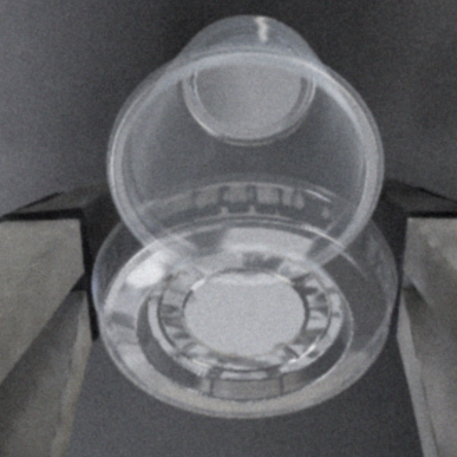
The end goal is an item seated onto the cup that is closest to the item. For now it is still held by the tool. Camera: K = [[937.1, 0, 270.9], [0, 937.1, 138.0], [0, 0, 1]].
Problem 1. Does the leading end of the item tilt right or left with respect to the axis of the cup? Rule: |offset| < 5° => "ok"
ok
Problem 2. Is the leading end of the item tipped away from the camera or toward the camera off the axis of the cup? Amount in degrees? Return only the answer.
Toward, 8°
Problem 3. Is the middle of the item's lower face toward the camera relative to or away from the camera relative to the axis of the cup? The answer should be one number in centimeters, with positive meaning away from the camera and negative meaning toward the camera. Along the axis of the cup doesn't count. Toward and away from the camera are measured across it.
1.52
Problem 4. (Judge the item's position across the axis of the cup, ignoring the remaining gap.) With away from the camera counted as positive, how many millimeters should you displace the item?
-15.2 mm
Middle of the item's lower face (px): (245, 292)
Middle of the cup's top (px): (245, 175)
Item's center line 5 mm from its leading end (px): (245, 316)
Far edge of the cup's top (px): (242, 289)
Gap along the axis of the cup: 0.98 cm
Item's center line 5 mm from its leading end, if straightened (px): (244, 313)
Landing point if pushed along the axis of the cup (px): (246, 255)
